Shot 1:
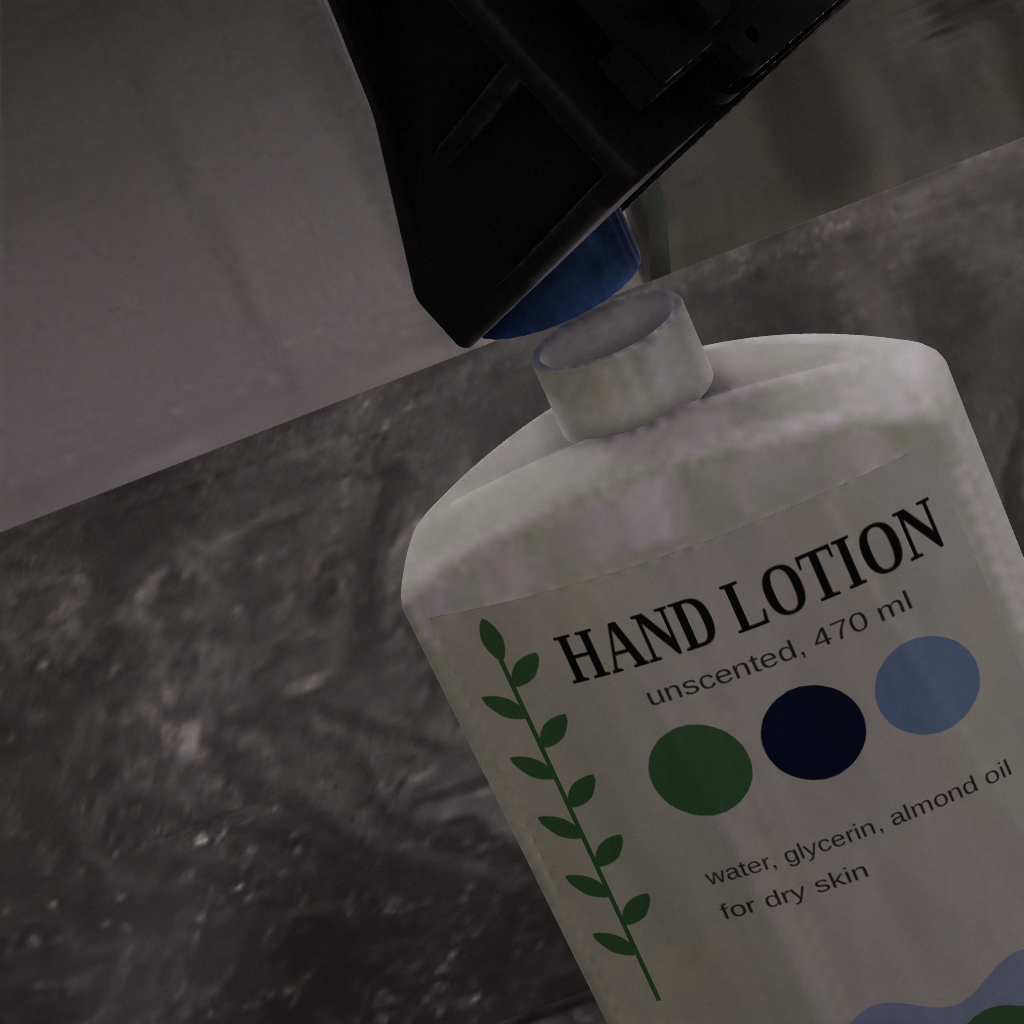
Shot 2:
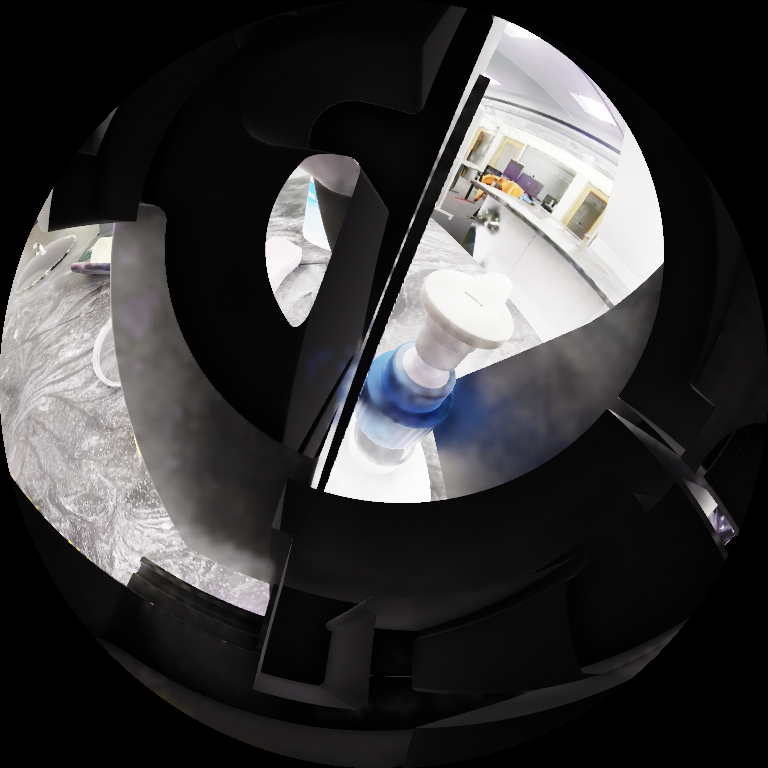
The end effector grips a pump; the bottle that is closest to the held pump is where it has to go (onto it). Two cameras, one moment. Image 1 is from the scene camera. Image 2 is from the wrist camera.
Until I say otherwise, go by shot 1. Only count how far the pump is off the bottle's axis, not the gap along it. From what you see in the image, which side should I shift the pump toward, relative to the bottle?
The right
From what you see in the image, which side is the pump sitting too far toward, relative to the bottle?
The left
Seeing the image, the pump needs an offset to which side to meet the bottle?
The right
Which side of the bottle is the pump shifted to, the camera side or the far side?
The far side, 3.8 mm.
